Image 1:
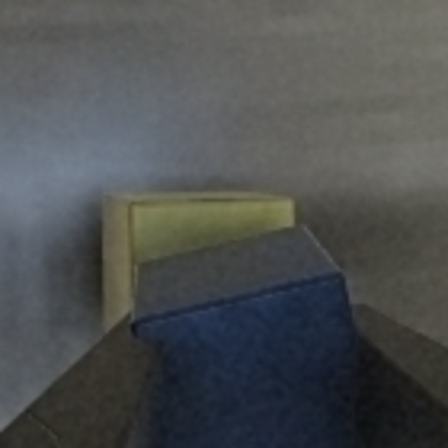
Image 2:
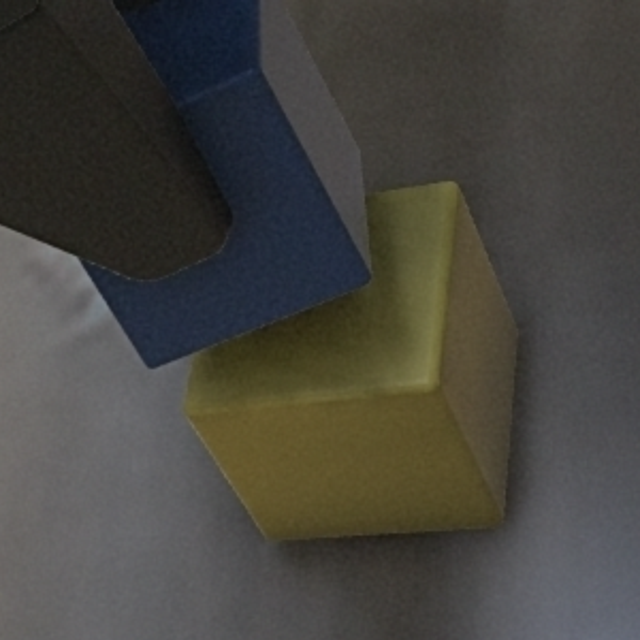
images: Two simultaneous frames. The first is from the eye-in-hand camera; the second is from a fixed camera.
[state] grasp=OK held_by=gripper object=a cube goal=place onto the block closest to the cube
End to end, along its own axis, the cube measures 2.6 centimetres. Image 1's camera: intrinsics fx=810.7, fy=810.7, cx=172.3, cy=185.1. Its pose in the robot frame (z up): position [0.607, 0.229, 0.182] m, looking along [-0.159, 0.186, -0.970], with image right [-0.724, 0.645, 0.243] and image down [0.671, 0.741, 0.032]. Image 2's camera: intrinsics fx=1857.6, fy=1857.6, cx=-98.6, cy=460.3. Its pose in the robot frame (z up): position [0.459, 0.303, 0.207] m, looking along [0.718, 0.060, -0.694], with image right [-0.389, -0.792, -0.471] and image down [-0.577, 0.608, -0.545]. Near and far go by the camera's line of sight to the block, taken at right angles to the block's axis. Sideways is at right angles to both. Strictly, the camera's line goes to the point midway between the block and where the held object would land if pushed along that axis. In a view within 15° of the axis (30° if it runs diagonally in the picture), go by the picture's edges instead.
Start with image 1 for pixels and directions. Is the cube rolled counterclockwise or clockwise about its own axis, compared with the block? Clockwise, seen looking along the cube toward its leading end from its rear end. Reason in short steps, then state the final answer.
Across its leading end, its midline runs from [154, 338] to [321, 298]
Matched to the block, that would run from [151, 318] to [322, 318]
So it's rolled about 14° counterclockwise
Final answer: counterclockwise
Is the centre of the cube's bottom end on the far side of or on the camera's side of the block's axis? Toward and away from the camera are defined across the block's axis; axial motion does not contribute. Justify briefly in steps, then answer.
Image 1: leading end at [237, 318], block at [215, 285]
Image 2: leading end at [257, 260], block at [318, 293]
Let g be the gap along the axis, d the offset away from image 1's camera, and s the offset downward in image 1
s ≈ 2.8 mm
In image 1 it looks 5.1 mm out along the axis: 0.33 g + 0.94 d - 0.03 s = 5.1
In image 2 it looks 5.9 mm out along the axis: 0.68 g - 0.39 d + 0.62 s = 5.9
Solving: g = 7.7 mm, d = 2.8 mm
Final answer: far side
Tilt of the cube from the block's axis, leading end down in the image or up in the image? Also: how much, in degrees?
14° up
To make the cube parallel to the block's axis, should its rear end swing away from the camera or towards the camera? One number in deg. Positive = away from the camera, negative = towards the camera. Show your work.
Leading end at [237, 318]
20 mm back along its center line: [253, 372]
If it were straight, that would be at [288, 349]
The difference has a component of 17.9 px towards the camera
At about 7.42 px/mm, that's 17.9 / 7.42 = 2.4 mm
Its rear end leans asin(2.4 / 20) = 7° that way, so its leading end points away from the camera
Final answer: 7
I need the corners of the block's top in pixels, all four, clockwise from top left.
[129, 200], [296, 196], [297, 365], [131, 378]
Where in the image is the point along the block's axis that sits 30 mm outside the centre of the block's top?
[288, 322]
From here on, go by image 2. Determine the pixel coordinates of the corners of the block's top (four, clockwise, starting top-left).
[214, 213], [459, 174], [437, 387], [177, 412]
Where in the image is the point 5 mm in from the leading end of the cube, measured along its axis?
[236, 223]
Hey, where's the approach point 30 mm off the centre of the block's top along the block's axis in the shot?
[217, 100]
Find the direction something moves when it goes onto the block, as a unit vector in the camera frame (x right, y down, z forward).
[0.47, 0.55, 0.69]
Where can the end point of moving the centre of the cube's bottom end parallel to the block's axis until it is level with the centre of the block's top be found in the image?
[282, 305]
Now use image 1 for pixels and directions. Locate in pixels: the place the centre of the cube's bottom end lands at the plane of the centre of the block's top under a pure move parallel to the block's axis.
[221, 309]
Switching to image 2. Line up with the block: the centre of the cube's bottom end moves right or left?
right
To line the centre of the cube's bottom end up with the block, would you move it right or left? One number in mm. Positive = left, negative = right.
-3.8
